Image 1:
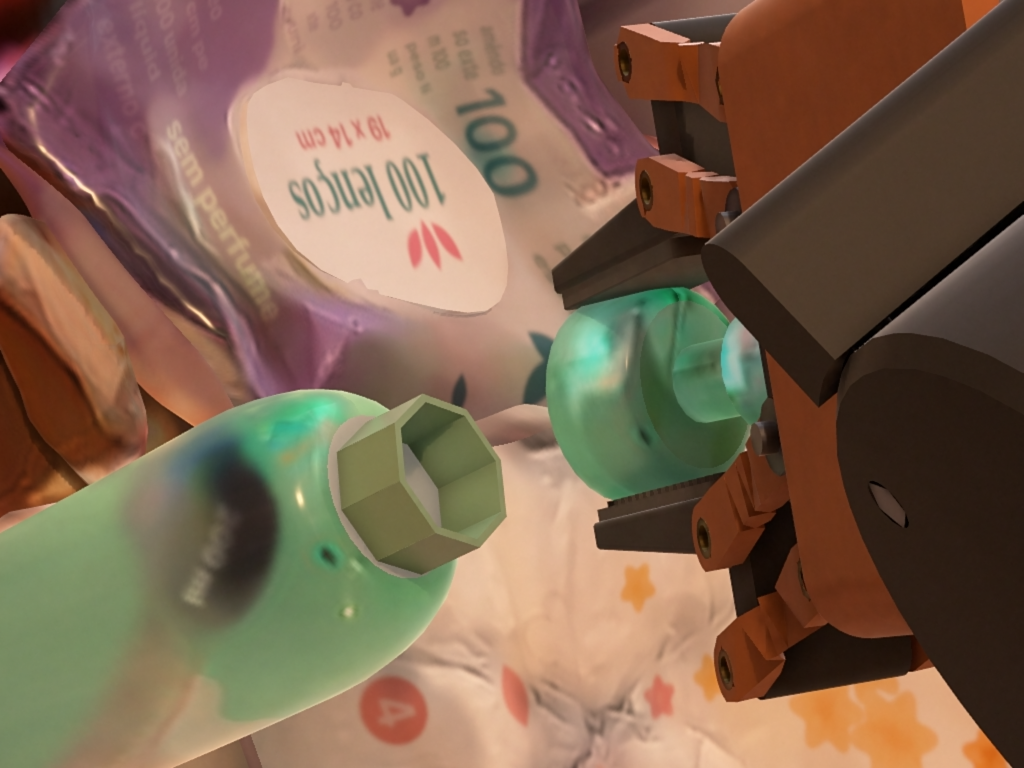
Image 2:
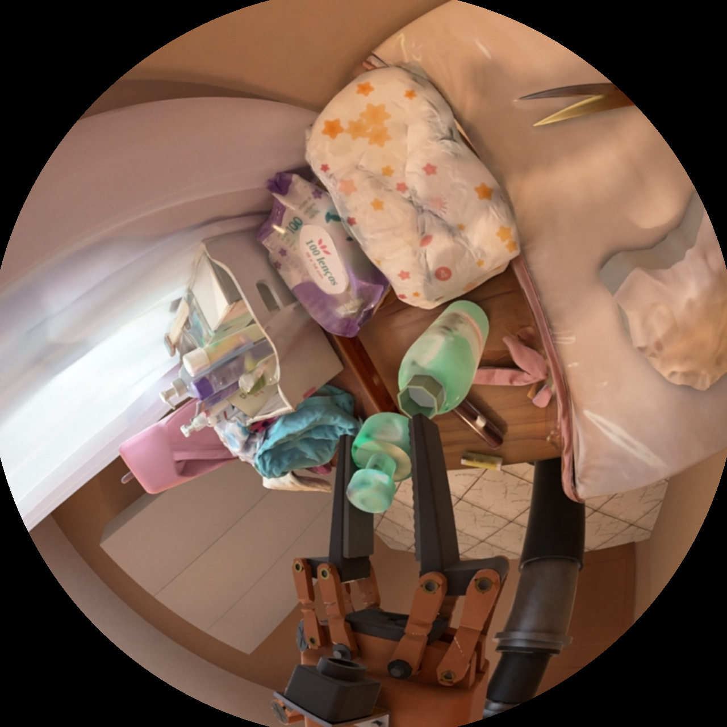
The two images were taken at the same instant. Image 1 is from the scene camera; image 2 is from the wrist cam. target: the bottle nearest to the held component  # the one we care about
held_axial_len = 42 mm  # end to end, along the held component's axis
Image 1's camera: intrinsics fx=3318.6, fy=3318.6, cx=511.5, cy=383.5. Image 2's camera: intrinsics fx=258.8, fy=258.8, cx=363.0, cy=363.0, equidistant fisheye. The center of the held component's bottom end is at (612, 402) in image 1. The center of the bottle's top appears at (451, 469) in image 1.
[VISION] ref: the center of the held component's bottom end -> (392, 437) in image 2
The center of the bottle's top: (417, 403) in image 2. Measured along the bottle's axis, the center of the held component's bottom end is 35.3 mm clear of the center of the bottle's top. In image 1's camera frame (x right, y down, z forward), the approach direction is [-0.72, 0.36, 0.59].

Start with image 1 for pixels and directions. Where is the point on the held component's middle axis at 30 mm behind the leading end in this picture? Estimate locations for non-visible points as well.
(753, 372)

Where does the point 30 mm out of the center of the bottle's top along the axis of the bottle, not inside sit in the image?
(580, 407)

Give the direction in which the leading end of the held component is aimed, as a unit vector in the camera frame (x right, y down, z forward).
[-0.73, 0.16, 0.67]

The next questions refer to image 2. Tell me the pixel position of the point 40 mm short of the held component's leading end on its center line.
(368, 498)

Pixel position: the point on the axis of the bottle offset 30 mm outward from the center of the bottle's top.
(396, 434)

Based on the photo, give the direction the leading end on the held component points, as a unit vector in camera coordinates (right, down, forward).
[0.33, -0.43, 0.84]

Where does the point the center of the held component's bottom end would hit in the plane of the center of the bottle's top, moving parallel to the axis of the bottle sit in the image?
(417, 401)

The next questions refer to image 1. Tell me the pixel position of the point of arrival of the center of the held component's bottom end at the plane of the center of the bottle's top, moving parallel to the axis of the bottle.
(460, 476)

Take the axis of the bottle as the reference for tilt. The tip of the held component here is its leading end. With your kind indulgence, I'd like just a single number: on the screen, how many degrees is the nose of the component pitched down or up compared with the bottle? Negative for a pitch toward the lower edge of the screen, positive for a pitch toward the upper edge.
+11°

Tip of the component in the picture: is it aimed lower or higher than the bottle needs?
higher

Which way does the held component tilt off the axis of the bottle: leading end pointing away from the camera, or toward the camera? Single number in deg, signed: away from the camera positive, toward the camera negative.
6

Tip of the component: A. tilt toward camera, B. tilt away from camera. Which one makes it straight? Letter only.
A

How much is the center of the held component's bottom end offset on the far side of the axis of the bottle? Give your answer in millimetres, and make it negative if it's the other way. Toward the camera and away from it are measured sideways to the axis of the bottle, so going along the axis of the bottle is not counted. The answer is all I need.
1.5

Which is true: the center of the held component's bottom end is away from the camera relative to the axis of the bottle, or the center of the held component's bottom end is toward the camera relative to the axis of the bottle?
Away
